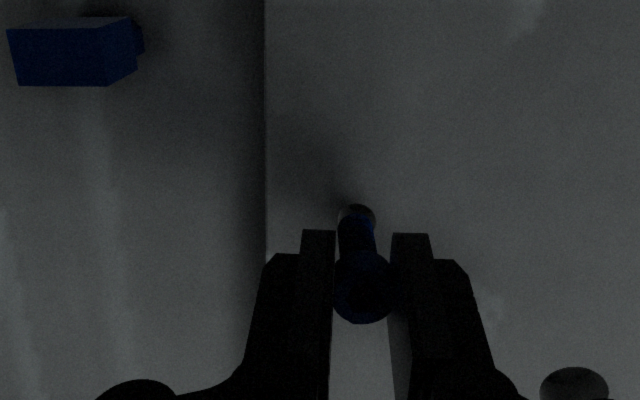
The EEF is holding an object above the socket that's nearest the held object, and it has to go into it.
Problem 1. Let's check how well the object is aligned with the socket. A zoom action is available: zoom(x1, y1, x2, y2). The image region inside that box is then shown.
zoom(290, 160, 440, 310)
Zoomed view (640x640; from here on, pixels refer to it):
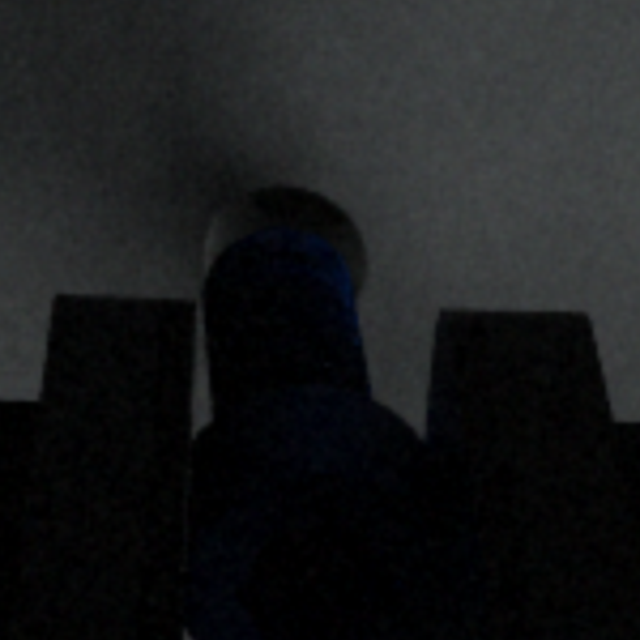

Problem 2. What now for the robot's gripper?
Tilt the object's tail end 10 deg left, pivoting on its leading end. Then slide it straight in.
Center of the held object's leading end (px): (276, 291)
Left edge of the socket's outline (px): (207, 242)
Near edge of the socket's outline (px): (301, 190)
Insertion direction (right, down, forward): [0.16, -0.41, 0.90]
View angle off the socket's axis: 27 deg

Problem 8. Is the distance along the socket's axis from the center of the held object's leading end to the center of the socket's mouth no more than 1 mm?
No
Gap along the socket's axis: 0.47 cm
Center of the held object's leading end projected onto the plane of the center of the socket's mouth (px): (285, 254)
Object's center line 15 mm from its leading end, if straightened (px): (244, 426)
